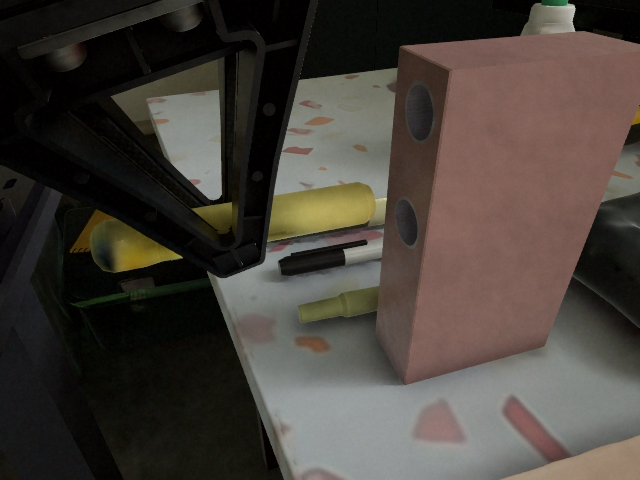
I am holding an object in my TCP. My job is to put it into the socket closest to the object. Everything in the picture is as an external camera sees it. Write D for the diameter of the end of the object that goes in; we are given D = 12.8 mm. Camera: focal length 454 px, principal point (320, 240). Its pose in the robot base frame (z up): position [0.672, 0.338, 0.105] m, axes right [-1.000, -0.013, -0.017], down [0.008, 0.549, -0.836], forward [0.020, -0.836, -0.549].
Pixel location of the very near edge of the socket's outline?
(416, 221)

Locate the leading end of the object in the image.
(369, 201)

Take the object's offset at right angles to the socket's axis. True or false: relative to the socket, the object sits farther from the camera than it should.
True

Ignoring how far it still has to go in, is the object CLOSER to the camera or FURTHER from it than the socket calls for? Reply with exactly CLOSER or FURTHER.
FURTHER

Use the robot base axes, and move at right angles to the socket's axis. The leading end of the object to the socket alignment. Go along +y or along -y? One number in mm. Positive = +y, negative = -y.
+6

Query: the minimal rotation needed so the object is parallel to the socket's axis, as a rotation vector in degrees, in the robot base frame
[0, 0, -1]

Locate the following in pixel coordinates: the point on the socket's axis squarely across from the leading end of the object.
(376, 228)

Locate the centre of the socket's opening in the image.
(406, 222)

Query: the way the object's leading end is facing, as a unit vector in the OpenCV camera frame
[0.95, -0.18, 0.26]

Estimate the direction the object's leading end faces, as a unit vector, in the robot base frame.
[-0.94, -0.33, -0.01]

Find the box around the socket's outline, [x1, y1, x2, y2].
[396, 199, 417, 245]

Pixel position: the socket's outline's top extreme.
(402, 199)

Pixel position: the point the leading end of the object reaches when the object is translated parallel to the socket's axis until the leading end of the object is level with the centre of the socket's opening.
(398, 196)

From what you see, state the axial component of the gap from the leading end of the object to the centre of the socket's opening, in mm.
10

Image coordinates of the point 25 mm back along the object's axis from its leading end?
(290, 215)

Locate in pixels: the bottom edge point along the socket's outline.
(410, 245)

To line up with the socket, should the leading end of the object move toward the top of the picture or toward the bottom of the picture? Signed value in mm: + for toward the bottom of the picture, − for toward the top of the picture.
+8

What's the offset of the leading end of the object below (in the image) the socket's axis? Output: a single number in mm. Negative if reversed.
-8
